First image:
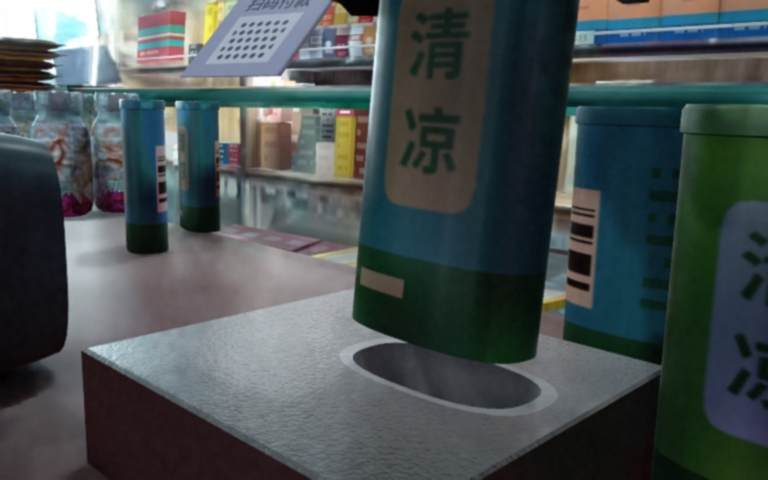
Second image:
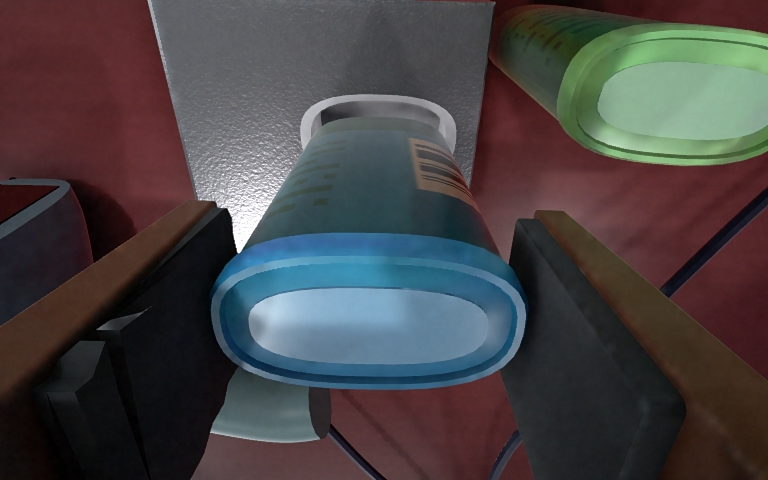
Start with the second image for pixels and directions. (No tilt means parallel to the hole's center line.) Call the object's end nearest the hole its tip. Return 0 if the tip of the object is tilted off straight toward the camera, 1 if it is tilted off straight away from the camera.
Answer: 1
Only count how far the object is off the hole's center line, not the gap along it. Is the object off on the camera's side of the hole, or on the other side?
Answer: the other side
